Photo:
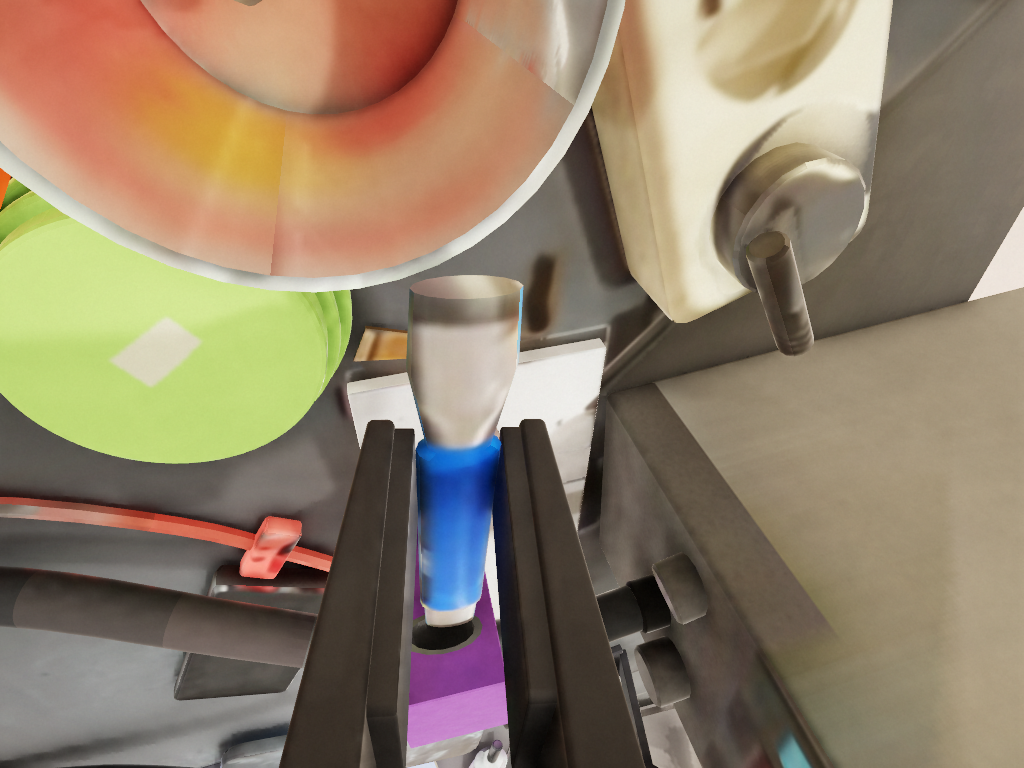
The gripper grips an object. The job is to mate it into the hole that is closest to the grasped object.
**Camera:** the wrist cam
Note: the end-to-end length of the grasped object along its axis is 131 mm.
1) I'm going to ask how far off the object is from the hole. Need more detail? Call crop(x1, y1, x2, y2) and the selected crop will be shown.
crop(350, 520, 550, 720)
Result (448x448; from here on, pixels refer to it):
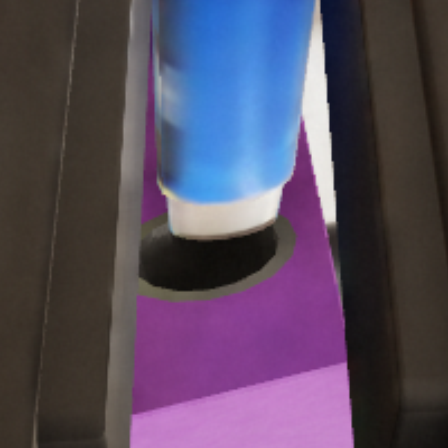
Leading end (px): [223, 222]
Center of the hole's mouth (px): [205, 250]
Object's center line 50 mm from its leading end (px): [231, 86]
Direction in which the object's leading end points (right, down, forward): [-0.10, 0.60, 0.79]
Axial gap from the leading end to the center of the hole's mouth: 2 mm
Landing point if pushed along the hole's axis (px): [225, 230]
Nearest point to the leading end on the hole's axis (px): [203, 241]
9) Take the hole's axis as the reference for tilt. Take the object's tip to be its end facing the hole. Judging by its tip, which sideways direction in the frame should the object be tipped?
Right
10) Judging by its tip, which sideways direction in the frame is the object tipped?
Left
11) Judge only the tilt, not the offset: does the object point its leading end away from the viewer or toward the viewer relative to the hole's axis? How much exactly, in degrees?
Away, 13.5°
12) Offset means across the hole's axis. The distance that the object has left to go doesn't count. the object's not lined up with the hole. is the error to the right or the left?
to the right
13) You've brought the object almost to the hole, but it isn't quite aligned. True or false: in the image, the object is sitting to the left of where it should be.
False
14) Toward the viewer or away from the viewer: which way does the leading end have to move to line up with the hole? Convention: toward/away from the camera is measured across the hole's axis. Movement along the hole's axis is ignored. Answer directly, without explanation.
Toward
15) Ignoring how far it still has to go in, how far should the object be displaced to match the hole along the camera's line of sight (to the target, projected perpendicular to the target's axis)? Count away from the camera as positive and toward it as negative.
-2 mm
